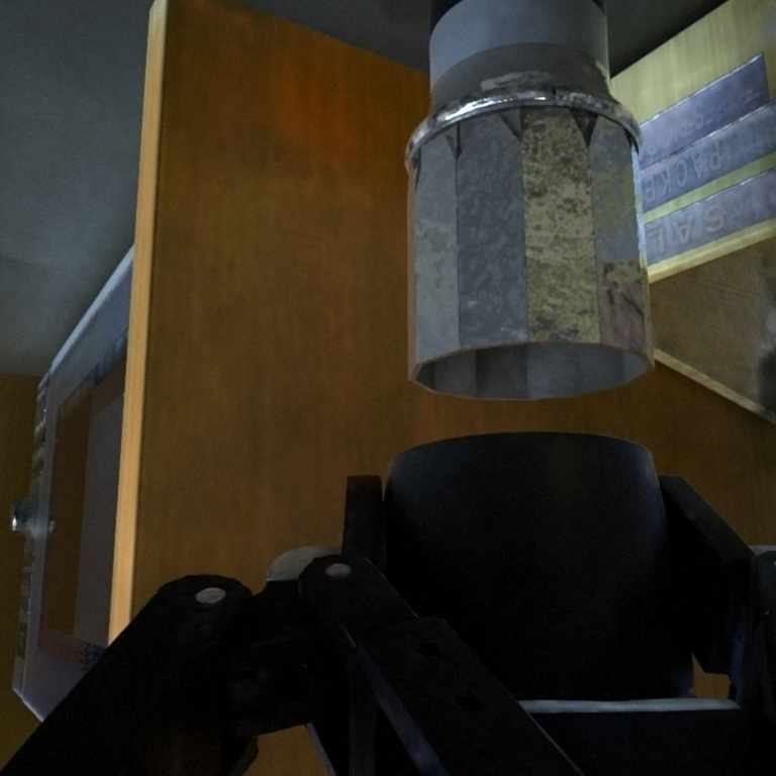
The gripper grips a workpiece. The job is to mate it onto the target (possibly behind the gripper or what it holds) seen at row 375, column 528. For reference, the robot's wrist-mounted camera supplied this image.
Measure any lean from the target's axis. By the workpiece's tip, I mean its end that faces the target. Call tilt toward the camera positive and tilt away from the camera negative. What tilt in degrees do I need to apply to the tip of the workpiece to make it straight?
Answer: +3°
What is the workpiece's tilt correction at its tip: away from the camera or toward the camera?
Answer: The tip needs 3° toward the camera.
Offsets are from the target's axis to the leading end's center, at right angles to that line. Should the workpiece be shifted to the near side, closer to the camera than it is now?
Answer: No
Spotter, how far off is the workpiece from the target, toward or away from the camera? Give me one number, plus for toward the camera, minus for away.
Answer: +3.8 mm
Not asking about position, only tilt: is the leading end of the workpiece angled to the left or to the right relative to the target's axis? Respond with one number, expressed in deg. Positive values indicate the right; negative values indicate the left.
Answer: -1
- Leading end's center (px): (516, 459)
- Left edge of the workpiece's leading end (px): (389, 465)
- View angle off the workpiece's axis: 79°
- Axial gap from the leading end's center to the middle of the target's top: 17.9 mm
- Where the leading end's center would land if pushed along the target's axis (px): (512, 372)
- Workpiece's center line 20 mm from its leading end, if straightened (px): (521, 562)
